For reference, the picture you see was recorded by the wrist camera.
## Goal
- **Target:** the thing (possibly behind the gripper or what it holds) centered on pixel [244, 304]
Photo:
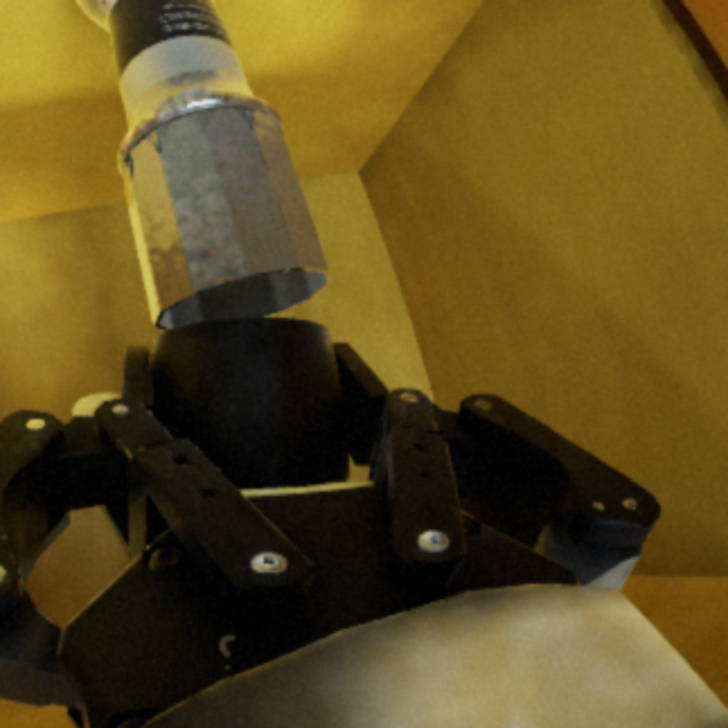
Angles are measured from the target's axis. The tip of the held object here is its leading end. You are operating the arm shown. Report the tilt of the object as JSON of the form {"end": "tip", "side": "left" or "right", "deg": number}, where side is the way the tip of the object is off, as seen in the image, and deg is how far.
{"end": "tip", "side": "right", "deg": 11}

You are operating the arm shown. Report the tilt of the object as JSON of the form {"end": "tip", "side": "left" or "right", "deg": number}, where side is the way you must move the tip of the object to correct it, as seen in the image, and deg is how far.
{"end": "tip", "side": "left", "deg": 11}

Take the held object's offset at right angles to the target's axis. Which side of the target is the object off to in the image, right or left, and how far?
Left, 2.9 mm

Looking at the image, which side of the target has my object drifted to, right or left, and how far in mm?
Left, 2.9 mm

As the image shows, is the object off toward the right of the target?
No

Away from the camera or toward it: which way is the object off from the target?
away

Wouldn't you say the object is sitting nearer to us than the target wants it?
No
